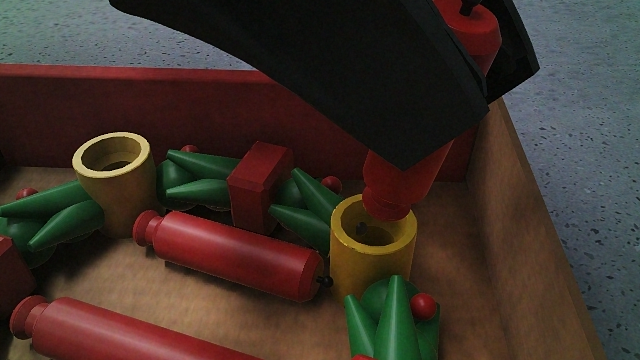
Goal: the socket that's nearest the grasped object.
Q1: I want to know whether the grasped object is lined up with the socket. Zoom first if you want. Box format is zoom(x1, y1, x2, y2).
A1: zoom(300, 120, 510, 330)
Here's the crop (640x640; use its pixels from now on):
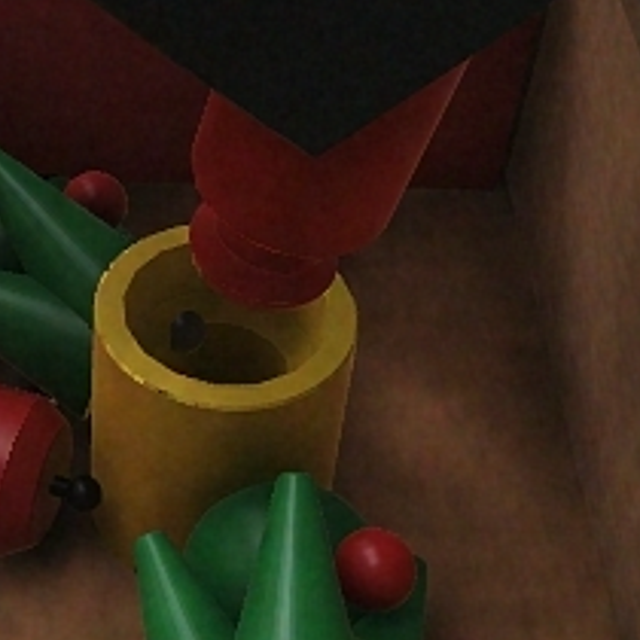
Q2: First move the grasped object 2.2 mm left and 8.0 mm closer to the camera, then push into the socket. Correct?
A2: Not yet. That move goes the wrong way. Tilt the grasped object's tail end 11° left and 5° farther from the camera, pivoting on its leading end. Move the grasped object 2.2 mm left and 8.0 mm farther from the camera. Then push it straight in.
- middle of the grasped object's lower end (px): (257, 260)
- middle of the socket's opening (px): (226, 308)
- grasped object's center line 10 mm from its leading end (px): (292, 178)
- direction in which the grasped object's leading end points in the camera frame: [-0.17, 0.67, 0.73]
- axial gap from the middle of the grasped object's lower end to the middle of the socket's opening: 13.7 mm
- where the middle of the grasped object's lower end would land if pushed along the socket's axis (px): (244, 375)
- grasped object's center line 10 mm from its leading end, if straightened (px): (268, 166)
